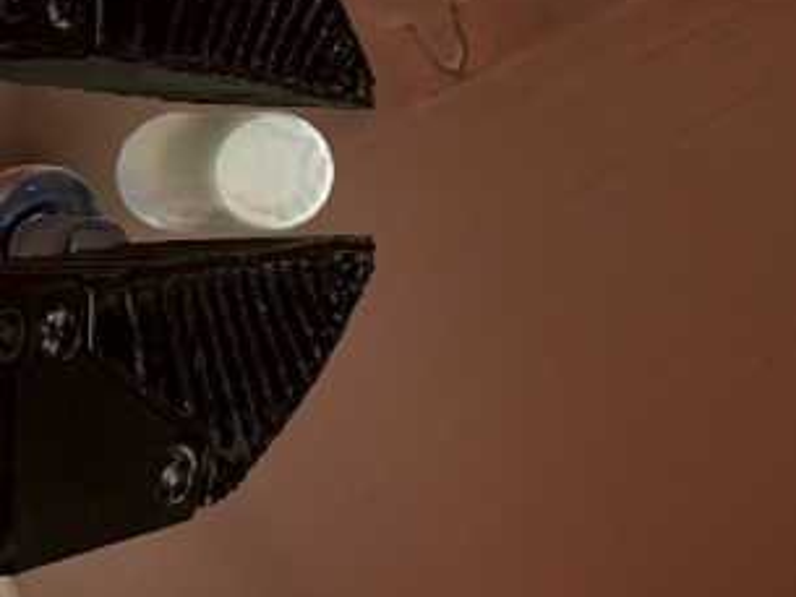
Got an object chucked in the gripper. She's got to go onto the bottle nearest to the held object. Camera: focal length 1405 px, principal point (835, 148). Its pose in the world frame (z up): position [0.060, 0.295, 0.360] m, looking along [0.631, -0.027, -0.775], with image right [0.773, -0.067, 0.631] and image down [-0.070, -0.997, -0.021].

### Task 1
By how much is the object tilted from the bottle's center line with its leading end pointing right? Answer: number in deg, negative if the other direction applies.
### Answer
0.3
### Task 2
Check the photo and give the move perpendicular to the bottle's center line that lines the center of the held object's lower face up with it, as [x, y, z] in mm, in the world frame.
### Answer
[-1.3, -14.1, 0.0]
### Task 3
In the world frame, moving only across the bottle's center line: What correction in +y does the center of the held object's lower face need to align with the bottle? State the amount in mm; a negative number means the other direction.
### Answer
-14
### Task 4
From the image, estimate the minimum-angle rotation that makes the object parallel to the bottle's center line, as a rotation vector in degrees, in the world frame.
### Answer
[-1, 0, 0]
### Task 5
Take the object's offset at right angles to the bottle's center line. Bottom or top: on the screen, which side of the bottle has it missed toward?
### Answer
top
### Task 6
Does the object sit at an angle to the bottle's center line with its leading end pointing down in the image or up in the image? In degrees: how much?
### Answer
0.5° up
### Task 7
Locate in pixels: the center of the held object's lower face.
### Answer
(180, 171)
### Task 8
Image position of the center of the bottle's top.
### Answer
(93, 254)
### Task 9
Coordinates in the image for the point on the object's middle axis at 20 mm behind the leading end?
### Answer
(219, 171)
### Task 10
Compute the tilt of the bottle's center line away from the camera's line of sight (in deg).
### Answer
11.6
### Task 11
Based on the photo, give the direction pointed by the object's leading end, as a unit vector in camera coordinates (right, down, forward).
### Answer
[-0.63, 0.01, 0.78]
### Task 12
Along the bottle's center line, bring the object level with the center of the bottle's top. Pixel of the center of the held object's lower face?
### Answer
(95, 174)
